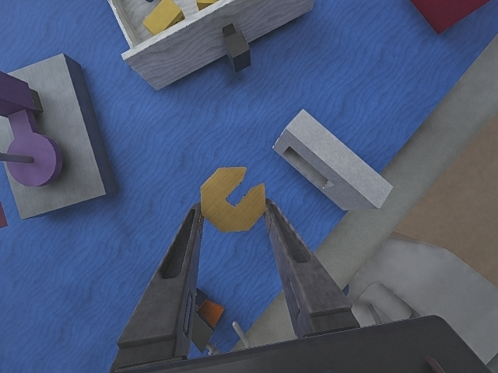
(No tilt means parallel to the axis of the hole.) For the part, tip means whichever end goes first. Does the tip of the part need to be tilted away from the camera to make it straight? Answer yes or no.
yes
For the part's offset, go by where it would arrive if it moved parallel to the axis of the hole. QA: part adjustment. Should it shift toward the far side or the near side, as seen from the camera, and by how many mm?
Far side, 3.5 mm
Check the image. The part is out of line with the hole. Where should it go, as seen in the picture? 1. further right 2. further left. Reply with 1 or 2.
1
